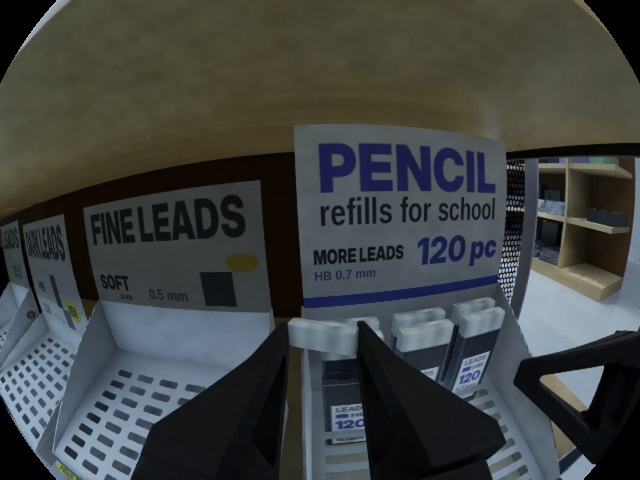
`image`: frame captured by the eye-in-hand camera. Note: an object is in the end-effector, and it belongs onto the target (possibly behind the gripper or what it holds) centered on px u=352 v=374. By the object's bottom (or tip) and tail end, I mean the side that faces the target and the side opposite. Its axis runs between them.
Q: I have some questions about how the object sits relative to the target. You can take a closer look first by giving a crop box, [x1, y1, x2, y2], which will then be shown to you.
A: [200, 230, 430, 460]
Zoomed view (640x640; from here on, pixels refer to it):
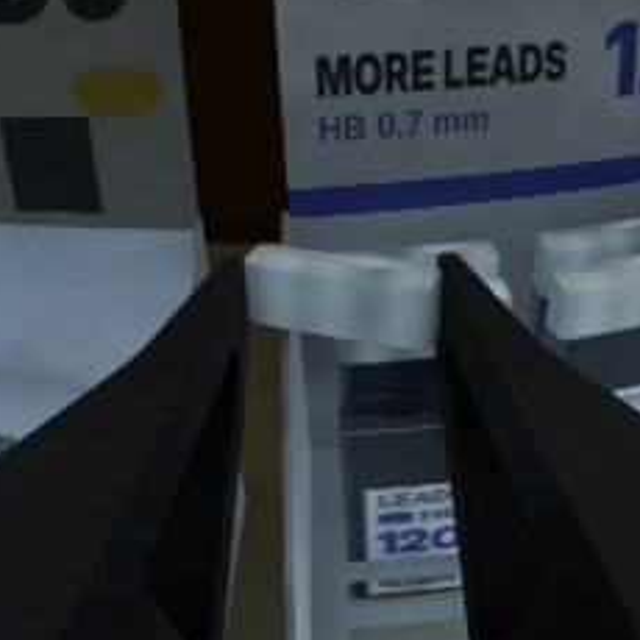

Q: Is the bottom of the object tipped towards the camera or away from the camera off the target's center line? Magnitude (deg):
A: towards, 4 degrees

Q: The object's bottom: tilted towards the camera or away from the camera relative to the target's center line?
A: towards

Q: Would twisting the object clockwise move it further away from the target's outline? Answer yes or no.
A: Yes

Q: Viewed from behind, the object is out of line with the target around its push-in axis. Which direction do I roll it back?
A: Counterclockwise

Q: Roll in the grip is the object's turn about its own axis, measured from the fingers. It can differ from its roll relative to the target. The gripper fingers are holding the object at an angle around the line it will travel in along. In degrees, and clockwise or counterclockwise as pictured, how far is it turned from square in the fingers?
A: 19 degrees, clockwise

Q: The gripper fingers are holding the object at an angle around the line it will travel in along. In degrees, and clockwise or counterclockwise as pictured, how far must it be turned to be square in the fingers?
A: 19 degrees, counterclockwise

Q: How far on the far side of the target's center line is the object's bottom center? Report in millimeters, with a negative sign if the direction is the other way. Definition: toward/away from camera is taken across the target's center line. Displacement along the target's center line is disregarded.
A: -1
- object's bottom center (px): (341, 325)
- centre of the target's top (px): (425, 403)
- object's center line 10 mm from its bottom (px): (339, 274)
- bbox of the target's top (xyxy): [341, 383, 506, 420]
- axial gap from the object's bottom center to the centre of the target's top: 19 mm
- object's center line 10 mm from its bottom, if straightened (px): (339, 277)
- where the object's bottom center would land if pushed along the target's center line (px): (344, 407)
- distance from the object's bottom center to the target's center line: 15 mm
